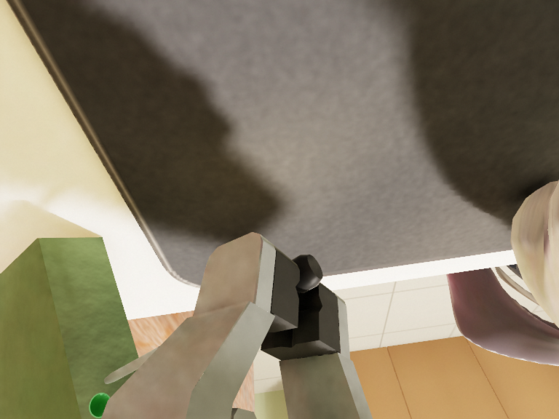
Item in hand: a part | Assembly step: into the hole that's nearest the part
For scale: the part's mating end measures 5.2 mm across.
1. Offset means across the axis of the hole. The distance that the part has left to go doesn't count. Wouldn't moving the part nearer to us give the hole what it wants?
Yes

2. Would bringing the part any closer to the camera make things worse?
No

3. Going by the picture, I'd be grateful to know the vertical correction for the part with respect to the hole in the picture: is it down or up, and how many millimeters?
Down, 6.2 mm

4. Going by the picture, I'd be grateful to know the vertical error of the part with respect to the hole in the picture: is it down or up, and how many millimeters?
Up, 6.2 mm

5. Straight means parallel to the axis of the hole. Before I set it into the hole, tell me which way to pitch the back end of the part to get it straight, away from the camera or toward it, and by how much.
Toward the camera by 2°
